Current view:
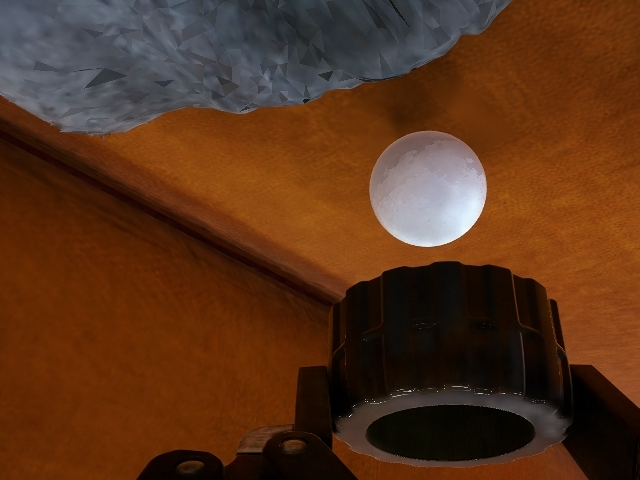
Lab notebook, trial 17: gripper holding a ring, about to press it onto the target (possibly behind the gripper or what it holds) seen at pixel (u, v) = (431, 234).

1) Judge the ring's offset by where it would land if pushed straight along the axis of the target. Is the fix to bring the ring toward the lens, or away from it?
Away from the lens, 2.6 mm.
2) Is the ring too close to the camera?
Yes.
